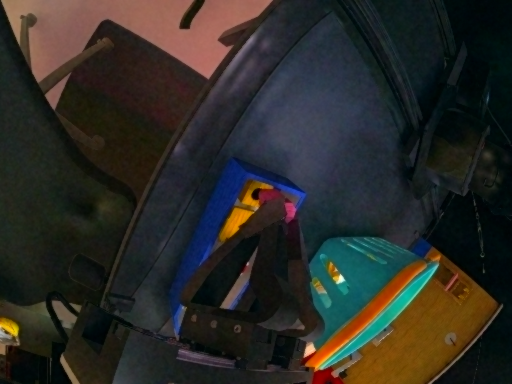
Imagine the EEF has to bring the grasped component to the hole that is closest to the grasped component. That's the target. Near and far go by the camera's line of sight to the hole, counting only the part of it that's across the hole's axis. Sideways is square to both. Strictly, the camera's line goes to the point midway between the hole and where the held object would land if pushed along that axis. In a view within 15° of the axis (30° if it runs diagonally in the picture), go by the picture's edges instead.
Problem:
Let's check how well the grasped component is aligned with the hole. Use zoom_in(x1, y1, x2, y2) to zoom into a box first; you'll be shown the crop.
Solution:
zoom_in(210, 140, 310, 240)
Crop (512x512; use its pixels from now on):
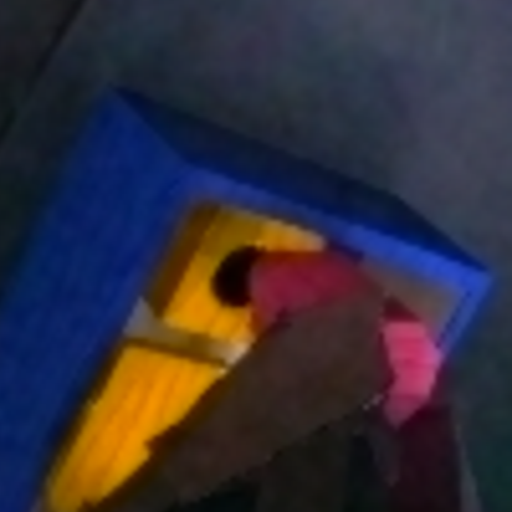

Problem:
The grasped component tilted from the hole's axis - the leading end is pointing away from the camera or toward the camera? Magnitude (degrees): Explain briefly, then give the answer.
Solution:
Leading end at [272, 272]
10 mm back along its center line: [302, 301]
If it were straight, that would be at [304, 306]
The difference has a component of 4.6 px toward the camera
At about 5.08 px/mm, that's 4.6 / 5.08 = 0.9 mm
Its tail end leans asin(0.9 / 10) = 5° that way, so its leading end points away from the camera
=> away, 5°

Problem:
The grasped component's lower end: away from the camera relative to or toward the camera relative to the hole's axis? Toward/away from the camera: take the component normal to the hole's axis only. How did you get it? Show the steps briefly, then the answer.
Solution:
Leading end at [272, 272], hole at [246, 280]
Gap along the axis ≈ 8.7 mm
Pushed straight in, it lands at [246, 245]
Its miss has a component of 24.9 px toward the camera
Scale that way ≈ 4.88 px/mm
Offset = 24.9 / 4.88 = 5.1 mm
=> toward
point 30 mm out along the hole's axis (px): [340, 384]
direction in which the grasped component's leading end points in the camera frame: [-0.40, -0.41, 0.82]
